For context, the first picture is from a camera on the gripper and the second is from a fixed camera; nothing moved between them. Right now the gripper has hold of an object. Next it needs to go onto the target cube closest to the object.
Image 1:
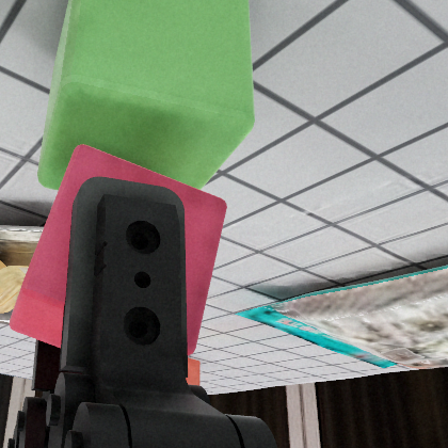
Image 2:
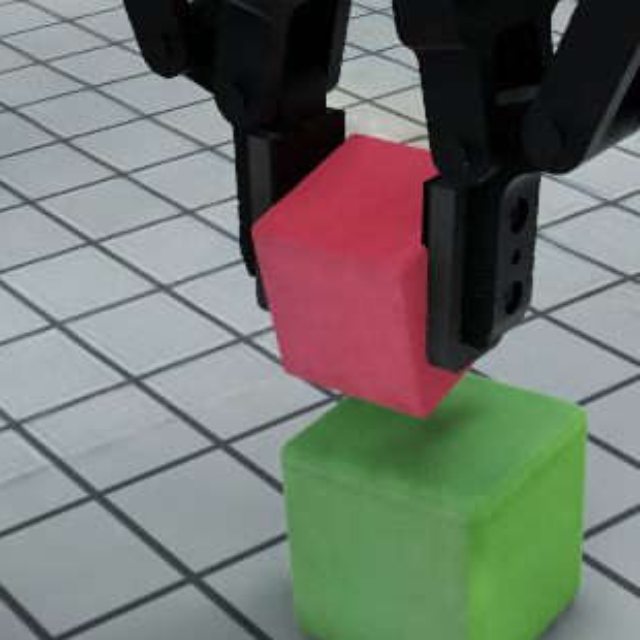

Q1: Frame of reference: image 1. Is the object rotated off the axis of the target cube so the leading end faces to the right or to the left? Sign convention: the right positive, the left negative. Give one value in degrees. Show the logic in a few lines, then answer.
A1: Leading end at [132, 203]
10 mm back along its center line: [121, 238]
If it were straight, that would be at [129, 240]
The difference has a component of 8.6 px to the left
At about 4.18 px/mm, that's 8.6 / 4.18 = 2.1 mm
Its back end leans asin(2.1 / 10) = 12° that way, so its leading end points to the right
Answer: 12
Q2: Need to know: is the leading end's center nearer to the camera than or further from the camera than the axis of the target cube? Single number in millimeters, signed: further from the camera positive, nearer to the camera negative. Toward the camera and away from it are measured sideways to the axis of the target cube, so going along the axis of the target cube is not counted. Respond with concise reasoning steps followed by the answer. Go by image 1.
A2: Image 1: leading end at [132, 203], target cube at [132, 163]
Image 2: leading end at [400, 346], target cube at [435, 422]
Let g be the gap along the axis, d the offset away from image 1's camera, and s the offset to the right in image 1
s ≈ 0.5 mm
In image 1 it looks 10.0 mm out along the axis: 0.83 g + 0.55 d = 10.0
In image 2 it looks -6.8 mm across the axis (right is positive): 0.95 d + 0.31 s = -6.8
Solving: g = 16.9 mm, d = -7.3 mm
Answer: -7.3
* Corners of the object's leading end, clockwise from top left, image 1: [78, 138], [231, 198], [172, 253], [53, 207]
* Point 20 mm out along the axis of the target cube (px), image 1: [128, 228]
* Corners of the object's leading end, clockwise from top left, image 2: [376, 276], [517, 317], [426, 423], [281, 375]
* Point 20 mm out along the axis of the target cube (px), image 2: [433, 337]
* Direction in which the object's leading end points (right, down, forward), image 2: [0.13, 0.67, 0.73]
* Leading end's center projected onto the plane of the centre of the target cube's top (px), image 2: [402, 416]
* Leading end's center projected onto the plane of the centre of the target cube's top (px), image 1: [135, 147]
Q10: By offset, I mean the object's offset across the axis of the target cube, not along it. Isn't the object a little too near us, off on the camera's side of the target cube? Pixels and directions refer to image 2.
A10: No
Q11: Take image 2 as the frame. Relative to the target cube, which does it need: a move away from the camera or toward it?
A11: toward
